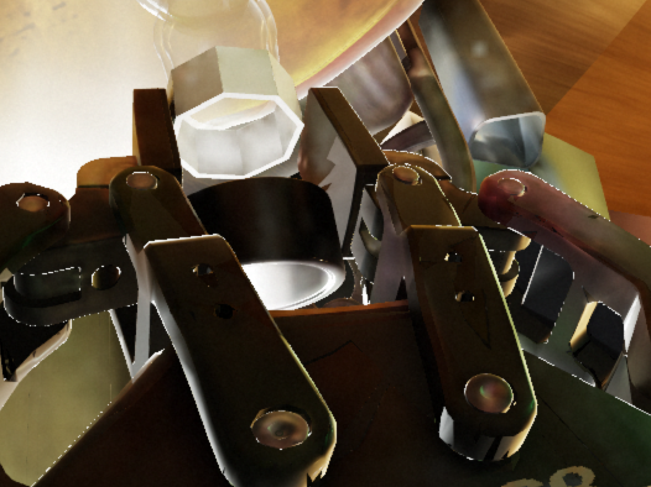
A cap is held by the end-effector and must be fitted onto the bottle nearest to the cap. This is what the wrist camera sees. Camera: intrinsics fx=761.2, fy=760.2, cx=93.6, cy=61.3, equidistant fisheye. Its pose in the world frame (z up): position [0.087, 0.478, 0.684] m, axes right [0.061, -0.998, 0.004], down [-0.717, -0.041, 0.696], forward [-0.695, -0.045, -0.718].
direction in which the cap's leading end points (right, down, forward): [-0.02, -0.80, 0.59]
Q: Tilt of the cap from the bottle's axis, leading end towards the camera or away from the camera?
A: towards
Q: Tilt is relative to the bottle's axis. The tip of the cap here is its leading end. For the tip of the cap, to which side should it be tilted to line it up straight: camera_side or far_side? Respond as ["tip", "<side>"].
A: ["tip", "far_side"]
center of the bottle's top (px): [235, 138]
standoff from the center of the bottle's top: 17.4 mm
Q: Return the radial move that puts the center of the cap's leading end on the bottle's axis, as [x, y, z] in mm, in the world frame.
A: [3.4, 0.9, 0.0]
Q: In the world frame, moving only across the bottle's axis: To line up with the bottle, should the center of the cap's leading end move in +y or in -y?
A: +y
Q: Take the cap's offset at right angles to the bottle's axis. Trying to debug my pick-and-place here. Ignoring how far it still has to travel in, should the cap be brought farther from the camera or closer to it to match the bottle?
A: Closer
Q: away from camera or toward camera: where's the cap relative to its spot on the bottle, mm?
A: away from camera, 3.5 mm
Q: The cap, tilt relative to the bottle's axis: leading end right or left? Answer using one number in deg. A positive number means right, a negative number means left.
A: +1
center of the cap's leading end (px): [246, 214]
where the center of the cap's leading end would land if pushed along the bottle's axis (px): [236, 148]
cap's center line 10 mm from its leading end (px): [252, 259]
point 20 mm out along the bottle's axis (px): [247, 215]
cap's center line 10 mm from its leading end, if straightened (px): [253, 256]
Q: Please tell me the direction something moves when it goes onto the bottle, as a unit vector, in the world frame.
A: [0.00, 0.00, -1.00]
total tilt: 10°
